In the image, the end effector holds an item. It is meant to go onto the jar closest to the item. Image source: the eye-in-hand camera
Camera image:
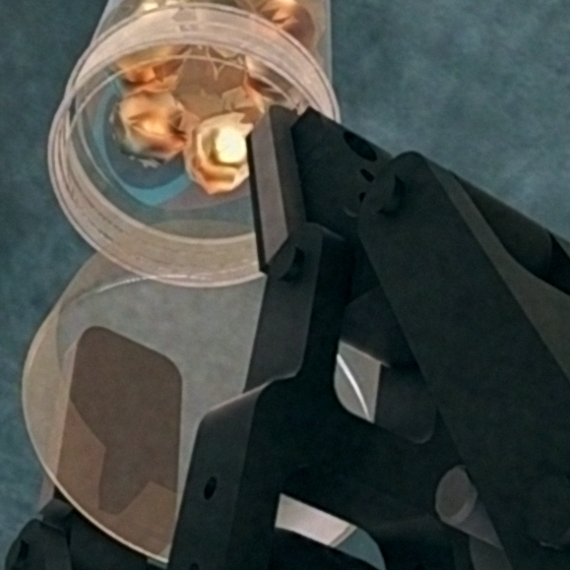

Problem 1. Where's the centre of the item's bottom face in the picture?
(218, 372)
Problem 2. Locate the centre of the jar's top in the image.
(192, 172)
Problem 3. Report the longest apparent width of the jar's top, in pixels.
294 px
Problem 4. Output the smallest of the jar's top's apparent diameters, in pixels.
244 px
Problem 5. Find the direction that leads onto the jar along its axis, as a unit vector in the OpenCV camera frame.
[0.08, -0.49, 0.87]
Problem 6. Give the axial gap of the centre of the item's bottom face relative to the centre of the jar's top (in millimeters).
41 mm
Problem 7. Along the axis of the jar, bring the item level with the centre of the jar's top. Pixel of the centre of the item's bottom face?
(236, 222)
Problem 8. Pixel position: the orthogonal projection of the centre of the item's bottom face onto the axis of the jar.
(164, 315)
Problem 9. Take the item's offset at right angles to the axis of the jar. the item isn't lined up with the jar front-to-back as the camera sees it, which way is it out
back, away from the camera
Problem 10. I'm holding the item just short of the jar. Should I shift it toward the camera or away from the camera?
I should shift it toward the camera.
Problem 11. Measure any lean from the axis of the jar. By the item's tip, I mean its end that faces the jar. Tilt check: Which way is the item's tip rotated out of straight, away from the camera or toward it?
The tip is rotated 5° away from the camera.
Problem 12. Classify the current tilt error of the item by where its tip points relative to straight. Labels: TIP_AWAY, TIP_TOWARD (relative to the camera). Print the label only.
TIP_AWAY
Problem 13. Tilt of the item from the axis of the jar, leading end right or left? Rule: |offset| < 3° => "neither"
right
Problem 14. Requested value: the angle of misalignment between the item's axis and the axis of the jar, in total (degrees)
10°
